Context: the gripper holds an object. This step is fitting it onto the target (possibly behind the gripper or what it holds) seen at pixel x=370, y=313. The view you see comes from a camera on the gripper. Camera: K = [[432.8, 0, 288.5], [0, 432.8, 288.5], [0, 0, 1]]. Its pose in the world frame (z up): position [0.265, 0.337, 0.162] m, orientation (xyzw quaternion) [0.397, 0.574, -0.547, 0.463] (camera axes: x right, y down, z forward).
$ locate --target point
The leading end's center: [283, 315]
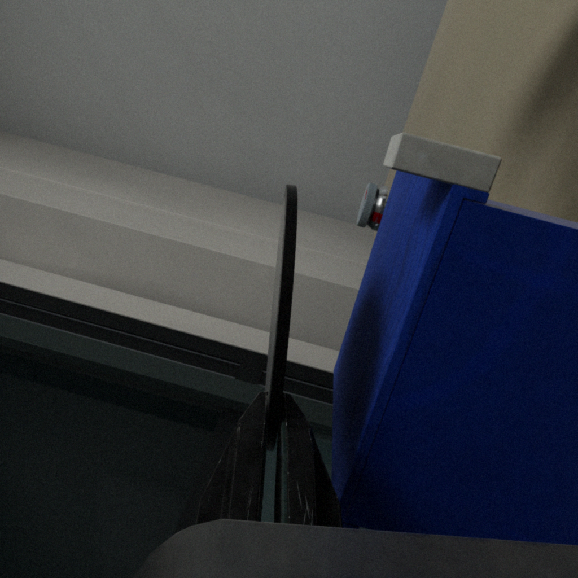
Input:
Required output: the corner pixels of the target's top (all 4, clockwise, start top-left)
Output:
[397, 167], [454, 183], [330, 527], [333, 370]
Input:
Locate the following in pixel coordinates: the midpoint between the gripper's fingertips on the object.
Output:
[274, 396]
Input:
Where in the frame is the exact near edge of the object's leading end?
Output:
[291, 320]
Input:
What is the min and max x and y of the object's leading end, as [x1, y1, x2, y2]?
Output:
[271, 185, 298, 451]
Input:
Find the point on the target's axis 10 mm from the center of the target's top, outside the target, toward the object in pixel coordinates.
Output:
[348, 308]
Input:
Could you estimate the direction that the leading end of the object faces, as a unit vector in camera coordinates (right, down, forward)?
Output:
[0.99, 0.09, 0.05]
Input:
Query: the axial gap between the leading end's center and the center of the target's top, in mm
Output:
37.3 mm
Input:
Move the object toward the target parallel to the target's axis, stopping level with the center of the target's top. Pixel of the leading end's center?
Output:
[372, 339]
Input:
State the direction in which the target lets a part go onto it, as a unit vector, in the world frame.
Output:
[0.00, 0.00, -1.00]
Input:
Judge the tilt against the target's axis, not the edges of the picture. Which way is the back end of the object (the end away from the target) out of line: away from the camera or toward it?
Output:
Toward it
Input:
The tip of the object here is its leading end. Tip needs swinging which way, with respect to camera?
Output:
Toward the camera.
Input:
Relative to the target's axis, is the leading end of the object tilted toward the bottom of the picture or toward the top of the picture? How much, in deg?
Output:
up, 10°
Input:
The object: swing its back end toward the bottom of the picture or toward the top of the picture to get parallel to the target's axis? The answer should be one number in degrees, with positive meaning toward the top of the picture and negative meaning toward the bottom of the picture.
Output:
10
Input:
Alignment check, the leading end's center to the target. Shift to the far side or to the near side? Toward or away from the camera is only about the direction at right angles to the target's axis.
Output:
far side
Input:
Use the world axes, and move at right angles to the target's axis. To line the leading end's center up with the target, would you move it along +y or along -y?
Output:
-y
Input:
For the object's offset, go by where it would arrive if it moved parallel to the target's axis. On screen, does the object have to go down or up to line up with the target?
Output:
Up
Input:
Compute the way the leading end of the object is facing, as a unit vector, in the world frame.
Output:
[-0.16, -0.10, -0.98]
